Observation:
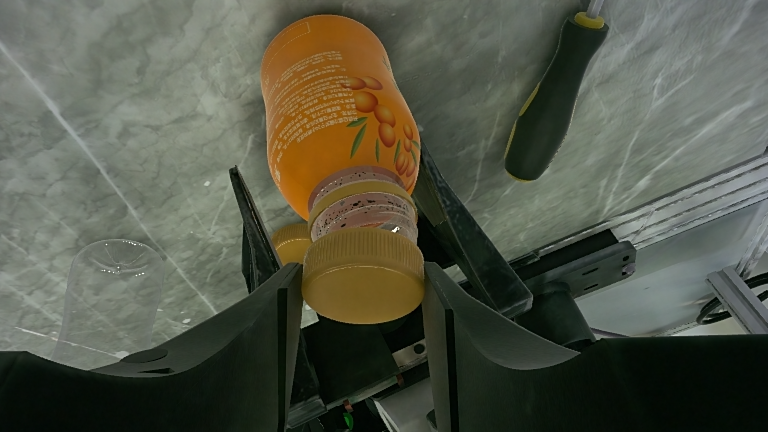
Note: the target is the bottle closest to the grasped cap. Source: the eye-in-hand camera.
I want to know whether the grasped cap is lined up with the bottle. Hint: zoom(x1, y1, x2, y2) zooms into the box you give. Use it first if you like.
zoom(240, 170, 450, 380)
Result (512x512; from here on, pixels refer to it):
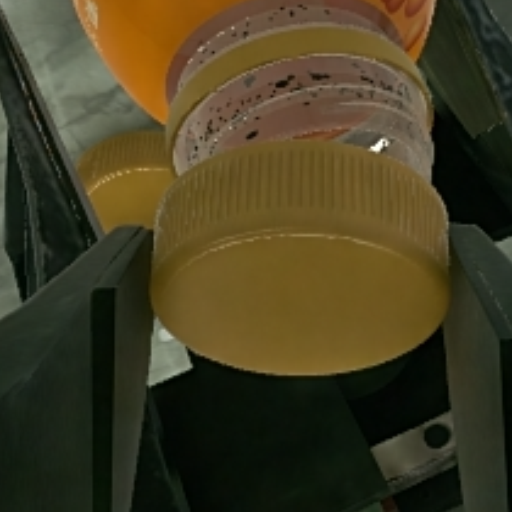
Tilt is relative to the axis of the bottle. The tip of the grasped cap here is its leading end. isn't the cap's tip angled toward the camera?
no
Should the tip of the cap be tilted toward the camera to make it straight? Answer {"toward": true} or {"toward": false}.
{"toward": true}
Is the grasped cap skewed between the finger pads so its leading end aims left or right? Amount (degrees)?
0°
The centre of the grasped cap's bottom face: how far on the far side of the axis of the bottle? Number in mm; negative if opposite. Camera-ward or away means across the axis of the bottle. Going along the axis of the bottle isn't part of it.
-1.9
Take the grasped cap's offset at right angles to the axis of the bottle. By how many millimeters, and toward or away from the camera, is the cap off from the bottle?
1.9 mm toward the camera.
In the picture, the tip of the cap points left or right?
right
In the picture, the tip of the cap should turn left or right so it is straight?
left
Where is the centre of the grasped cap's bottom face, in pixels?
[302, 229]
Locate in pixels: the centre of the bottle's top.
[317, 199]
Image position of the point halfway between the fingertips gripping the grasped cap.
[302, 220]
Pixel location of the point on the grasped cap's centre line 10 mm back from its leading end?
[301, 291]
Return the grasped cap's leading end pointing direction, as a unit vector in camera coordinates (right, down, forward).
[-0.02, -0.76, 0.65]
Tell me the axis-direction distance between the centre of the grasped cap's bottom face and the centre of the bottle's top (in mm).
5.5
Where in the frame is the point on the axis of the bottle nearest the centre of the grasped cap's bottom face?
[325, 230]
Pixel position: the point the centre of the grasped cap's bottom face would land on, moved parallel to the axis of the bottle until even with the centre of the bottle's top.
[295, 197]
